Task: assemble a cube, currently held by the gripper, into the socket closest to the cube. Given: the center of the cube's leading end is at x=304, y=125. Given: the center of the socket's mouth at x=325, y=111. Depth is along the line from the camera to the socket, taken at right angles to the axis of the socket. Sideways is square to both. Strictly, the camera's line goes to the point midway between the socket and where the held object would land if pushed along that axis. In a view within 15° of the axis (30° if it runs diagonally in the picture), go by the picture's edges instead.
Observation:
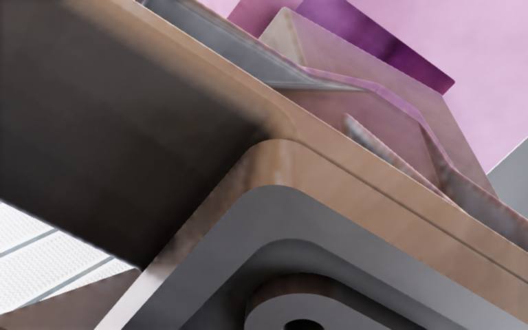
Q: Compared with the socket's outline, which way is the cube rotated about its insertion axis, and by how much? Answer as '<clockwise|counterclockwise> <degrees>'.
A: counterclockwise 5

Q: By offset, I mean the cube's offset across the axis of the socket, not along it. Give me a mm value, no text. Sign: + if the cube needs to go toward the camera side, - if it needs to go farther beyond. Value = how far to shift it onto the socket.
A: -4.0

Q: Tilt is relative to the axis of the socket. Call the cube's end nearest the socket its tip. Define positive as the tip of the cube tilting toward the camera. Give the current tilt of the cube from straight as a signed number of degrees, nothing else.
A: 3

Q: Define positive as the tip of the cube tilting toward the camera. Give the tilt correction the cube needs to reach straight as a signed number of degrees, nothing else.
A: -3

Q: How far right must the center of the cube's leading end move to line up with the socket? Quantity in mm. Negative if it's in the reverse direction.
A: +6.7

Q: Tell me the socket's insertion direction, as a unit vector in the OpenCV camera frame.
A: [-0.23, -0.63, 0.74]

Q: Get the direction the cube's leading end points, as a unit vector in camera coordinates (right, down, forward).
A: [-0.15, -0.71, 0.69]

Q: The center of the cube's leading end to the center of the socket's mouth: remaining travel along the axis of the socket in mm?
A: 5.6 mm

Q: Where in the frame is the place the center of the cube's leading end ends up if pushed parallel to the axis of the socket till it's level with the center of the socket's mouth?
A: x=298, y=113

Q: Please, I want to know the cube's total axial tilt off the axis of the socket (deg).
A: 7°
